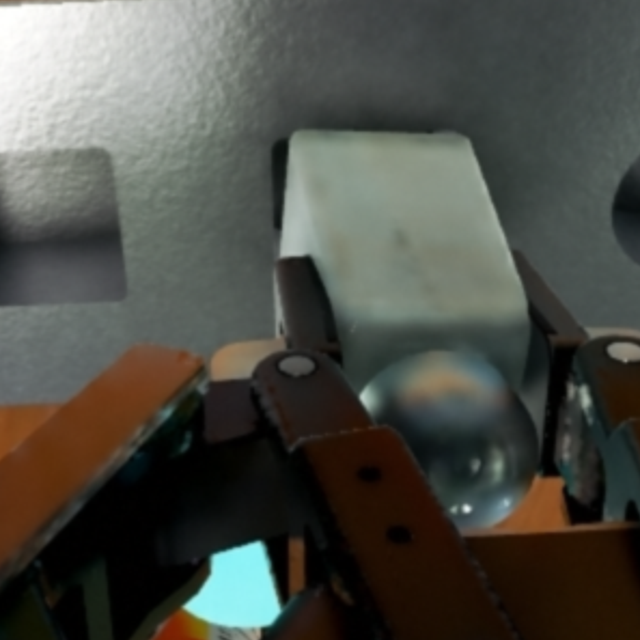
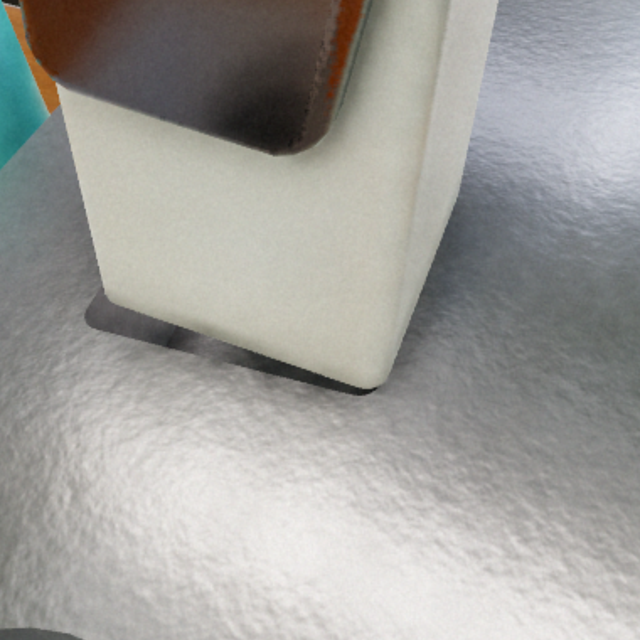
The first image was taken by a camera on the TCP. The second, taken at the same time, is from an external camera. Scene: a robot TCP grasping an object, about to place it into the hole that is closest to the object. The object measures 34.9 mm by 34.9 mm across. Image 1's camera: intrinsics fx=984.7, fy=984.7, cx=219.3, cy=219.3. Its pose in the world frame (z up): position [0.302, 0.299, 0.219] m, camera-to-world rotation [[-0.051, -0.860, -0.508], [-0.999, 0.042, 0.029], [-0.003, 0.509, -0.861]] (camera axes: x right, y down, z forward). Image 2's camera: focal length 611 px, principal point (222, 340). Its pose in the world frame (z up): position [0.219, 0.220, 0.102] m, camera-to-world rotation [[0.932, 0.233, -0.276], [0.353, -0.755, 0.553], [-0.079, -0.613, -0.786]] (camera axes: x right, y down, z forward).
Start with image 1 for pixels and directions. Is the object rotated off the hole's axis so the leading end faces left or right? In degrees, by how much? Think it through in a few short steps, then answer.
Leading end at (369, 208)
50 mm back along its center line: (418, 366)
If it were straight, that would be at (410, 368)
The difference has a component of 8.1 px right
At about 6.46 px/mm, that's 8.1 / 6.46 = 1.3 mm
Its rear end leans asin(1.3 / 50) = 1° that way, so its leading end points left
Answer: left, 1 degree

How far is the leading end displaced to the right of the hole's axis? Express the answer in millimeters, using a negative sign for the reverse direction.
1.5

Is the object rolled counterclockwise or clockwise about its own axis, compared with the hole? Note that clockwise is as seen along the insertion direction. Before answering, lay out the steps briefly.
Across its leading end, its midline runs from (283, 206) to (456, 211)
Matched to the hole, that would run from (282, 213) to (457, 203)
So it's rolled about 6° clockwise
Answer: clockwise

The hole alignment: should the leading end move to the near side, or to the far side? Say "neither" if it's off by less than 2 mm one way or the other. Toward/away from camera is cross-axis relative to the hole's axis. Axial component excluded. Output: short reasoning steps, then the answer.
Image 1: leading end at (369, 208), hole at (364, 216)
Image 2: leading end at (287, 245), hole at (265, 251)
Let g be the gap along the axis, d the offset away from image 1's camera, and s the offset to the right in image 1
s ≈ 1.5 mm
In image 1 it looks -1.2 mm out along the axis: 0.52 g + 0.85 d - 0.01 s = -1.2
In image 2 it looks 0.7 mm out along the axis: 0.72 g + 0.08 d - 0.69 s = 0.7
Solving: g = 2.8 mm, d = -3.1 mm
Answer: far side
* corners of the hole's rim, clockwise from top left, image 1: (270, 138), (461, 129), (449, 287), (275, 294)
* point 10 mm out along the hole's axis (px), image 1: (370, 242)
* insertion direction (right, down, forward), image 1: [0.00, -0.51, 0.86]
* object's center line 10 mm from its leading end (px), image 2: (287, 182)
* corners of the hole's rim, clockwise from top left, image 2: (189, 150), (431, 188), (376, 401), (76, 324)
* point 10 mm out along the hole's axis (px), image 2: (263, 191)
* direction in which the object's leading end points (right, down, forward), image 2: [0.08, 0.59, 0.80]
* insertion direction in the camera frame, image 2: [0.08, 0.61, 0.79]
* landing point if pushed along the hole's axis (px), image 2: (287, 260)
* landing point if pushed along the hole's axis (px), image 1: (368, 202)

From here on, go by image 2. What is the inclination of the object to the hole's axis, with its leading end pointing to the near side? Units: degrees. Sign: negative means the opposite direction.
-1

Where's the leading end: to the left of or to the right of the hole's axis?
right
